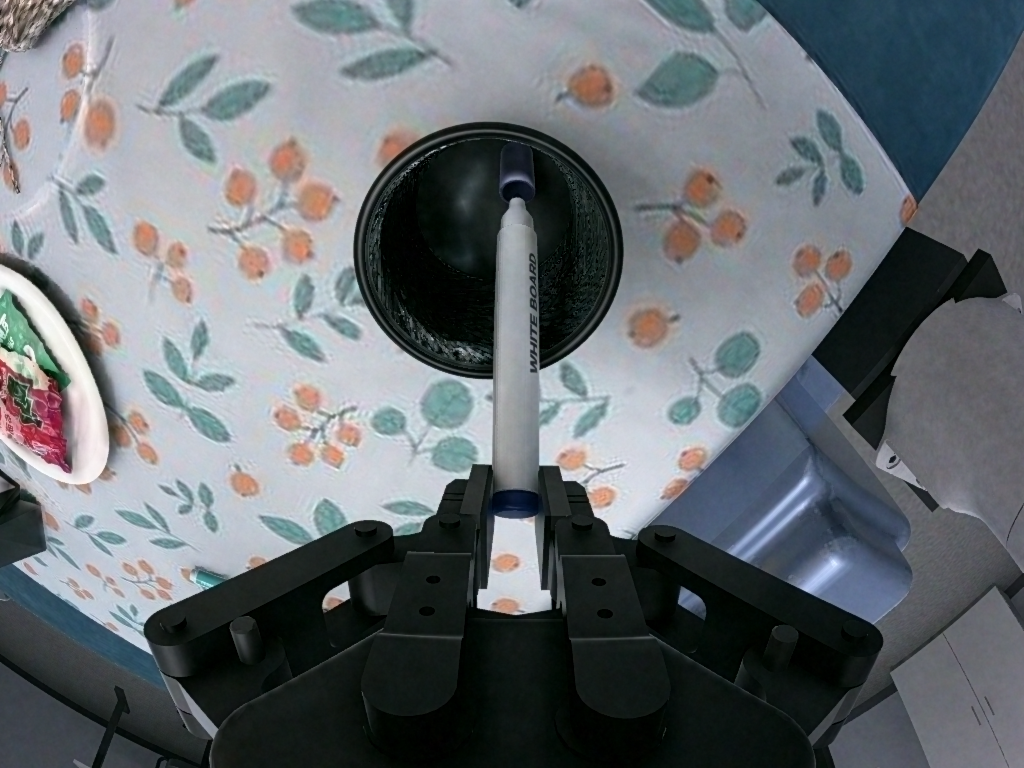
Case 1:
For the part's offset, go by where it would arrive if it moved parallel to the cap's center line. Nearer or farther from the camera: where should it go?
farther

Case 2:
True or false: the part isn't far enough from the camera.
True

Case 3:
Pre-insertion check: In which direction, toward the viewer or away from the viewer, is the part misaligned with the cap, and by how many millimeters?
Toward the viewer, 7.3 mm
